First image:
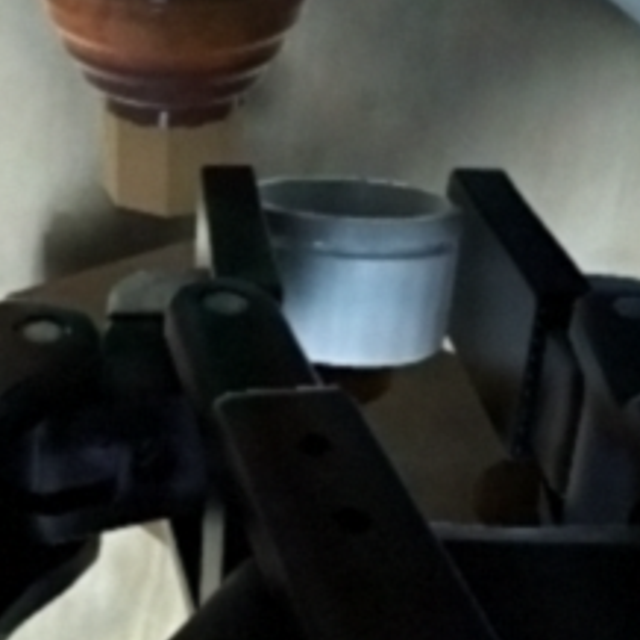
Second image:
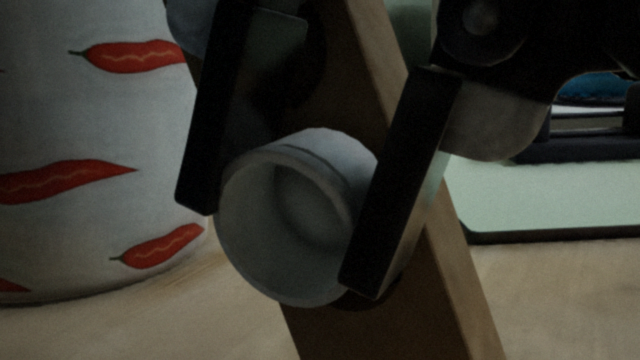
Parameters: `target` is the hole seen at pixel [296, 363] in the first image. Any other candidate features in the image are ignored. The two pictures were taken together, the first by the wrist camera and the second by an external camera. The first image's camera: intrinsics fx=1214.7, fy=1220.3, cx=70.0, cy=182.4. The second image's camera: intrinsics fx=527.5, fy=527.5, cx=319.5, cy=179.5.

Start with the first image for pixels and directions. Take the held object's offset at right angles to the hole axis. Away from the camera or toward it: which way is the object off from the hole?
toward
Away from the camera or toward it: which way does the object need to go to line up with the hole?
away
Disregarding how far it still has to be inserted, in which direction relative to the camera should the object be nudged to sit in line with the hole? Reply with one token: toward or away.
away
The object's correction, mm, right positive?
-6.0 mm
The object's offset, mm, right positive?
6.0 mm
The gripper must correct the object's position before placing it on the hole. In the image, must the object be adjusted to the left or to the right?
To the left
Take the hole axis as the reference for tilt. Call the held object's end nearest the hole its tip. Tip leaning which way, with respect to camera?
Toward the camera.
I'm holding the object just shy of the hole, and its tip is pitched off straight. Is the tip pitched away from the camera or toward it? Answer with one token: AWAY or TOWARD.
TOWARD
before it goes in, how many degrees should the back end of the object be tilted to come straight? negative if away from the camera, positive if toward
+8°
